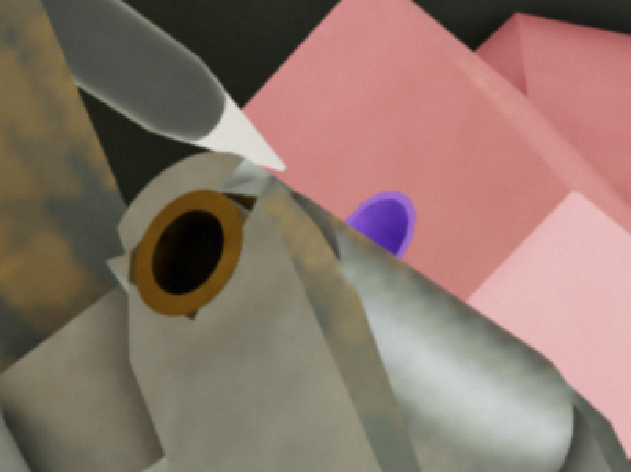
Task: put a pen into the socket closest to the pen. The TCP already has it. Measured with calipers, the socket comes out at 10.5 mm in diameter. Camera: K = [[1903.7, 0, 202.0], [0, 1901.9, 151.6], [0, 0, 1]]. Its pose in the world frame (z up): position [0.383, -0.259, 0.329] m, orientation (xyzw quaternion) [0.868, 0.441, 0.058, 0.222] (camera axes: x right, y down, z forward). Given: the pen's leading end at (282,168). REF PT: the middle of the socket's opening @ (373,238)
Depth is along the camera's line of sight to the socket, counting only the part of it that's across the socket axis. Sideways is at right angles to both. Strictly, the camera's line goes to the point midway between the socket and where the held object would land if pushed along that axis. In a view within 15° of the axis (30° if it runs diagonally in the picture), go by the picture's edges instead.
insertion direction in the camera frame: [0.69, 0.49, 0.53]
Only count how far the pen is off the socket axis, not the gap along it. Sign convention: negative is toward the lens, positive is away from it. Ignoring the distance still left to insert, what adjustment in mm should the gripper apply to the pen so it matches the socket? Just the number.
2.3
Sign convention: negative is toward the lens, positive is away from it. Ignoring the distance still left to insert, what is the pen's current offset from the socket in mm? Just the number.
-2.3
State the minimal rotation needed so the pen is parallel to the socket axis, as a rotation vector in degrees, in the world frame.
[3, -11, 3]
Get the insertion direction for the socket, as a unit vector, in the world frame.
[0.94, 0.12, -0.33]
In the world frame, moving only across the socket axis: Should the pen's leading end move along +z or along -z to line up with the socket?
-z
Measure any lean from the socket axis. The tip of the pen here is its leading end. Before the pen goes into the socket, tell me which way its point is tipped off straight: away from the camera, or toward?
Away
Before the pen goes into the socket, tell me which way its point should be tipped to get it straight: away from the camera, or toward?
Toward
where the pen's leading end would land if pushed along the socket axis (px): (385,242)
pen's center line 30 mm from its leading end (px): (105,47)
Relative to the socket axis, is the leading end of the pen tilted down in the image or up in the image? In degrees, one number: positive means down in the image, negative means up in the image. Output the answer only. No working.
-1
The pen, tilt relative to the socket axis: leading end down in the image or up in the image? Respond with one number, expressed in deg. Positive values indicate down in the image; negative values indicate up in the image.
-1
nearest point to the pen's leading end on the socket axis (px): (270,164)
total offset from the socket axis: 2.4 mm
